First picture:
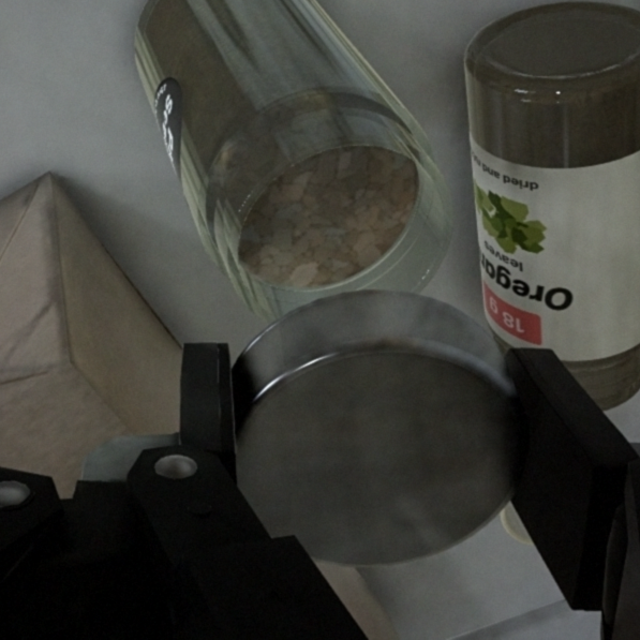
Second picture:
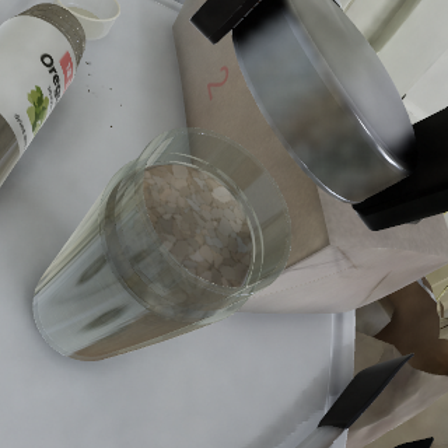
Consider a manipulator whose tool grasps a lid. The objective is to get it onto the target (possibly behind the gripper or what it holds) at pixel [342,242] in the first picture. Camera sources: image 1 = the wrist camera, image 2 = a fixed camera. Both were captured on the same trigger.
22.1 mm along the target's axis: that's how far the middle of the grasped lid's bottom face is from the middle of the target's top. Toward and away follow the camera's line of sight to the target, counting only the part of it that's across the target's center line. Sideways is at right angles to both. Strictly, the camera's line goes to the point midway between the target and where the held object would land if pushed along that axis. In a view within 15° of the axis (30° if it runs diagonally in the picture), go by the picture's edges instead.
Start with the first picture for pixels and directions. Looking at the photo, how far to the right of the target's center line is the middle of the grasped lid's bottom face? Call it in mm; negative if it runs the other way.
-9.2

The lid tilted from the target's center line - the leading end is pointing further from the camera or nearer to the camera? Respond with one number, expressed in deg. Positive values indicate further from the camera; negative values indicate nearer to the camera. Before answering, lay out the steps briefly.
Leading end at [365, 406]
10 mm back along its center line: [374, 451]
If it were straight, that would be at [387, 451]
The difference has a component of 4.2 px nearer to the camera
At about 4.73 px/mm, that's 4.2 / 4.73 = 0.9 mm
Its back end leans asin(0.9 / 10) = 5° that way, so its leading end points further from the camera
Answer: 5

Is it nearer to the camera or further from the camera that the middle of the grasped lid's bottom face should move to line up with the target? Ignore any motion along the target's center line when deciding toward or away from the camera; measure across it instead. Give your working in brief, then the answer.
The first picture: leading end at [365, 406], target at [342, 242]
The second picture: leading end at [311, 98], target at [222, 203]
Let g be the gap along the axis, d the offset away from the first picture's camera, and s the offset to the right in the first picture
s ≈ -9.2 mm
In the first picture it looks 23.7 mm out along the axis: 0.61 g + 0.79 d + 0.03 s = 23.7
In the second picture it looks -2.8 mm across the axis (down is positive): -0.7 d - 0.71 s = -2.8
Solving: g = 22.0 mm, d = 13.3 mm
Answer: Nearer

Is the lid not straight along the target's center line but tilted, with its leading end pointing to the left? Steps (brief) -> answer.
Leading end at [365, 406]
10 mm back along its center line: [374, 451]
If it were straight, that would be at [387, 451]
The difference has a component of 11.1 px to the left
At about 6.82 px/mm, that's 11.1 / 6.82 = 1.6 mm
Its back end leans asin(1.6 / 10) = 9° that way, so its leading end points to the right
Answer: No

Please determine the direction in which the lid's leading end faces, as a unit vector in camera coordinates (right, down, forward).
[-0.02, -0.52, 0.85]

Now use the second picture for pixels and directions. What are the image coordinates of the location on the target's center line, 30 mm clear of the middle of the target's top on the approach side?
[324, 105]

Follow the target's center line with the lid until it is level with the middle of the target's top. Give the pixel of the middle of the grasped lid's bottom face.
[250, 162]

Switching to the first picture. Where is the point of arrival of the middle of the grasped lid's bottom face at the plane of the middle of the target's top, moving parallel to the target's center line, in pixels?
[323, 322]
